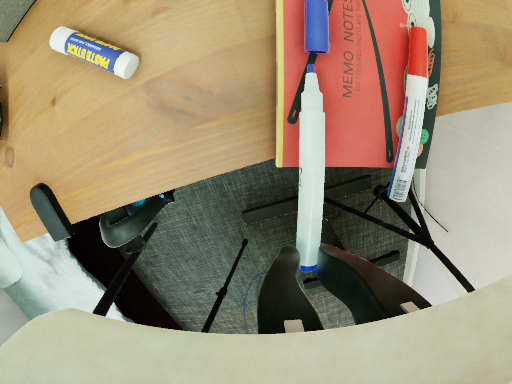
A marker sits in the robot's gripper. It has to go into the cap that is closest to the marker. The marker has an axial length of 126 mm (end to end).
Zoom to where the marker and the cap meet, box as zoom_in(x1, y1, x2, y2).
zoom_in(280, 20, 380, 120)
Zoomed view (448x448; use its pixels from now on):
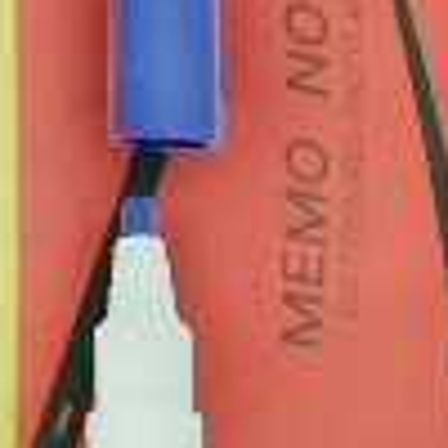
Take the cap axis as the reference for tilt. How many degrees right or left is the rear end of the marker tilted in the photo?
3° right.
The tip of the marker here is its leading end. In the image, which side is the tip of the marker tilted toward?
Left
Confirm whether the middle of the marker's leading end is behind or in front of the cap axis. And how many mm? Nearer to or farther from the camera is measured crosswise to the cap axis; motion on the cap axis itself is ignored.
Unclear from this view: probably between 13.0 mm in front and 6.0 mm behind. A closer look or another angle would help.
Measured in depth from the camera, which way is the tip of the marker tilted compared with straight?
Away from the camera
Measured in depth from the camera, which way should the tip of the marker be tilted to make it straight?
Toward the camera
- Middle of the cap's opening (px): (165, 143)
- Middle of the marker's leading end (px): (137, 200)
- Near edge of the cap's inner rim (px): (165, 136)
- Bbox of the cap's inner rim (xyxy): [120, 136, 209, 149]
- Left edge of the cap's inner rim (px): (120, 141)
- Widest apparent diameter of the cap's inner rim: 89 px
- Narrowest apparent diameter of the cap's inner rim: 12 px
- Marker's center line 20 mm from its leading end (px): (142, 346)
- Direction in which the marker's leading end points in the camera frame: [-0.01, -0.98, -0.20]
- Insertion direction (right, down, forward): [-0.01, -0.90, -0.44]
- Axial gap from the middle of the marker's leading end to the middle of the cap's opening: 9.2 mm
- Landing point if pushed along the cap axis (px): (138, 132)
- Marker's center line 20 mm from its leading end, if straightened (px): (134, 348)
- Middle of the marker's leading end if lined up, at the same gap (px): (164, 206)
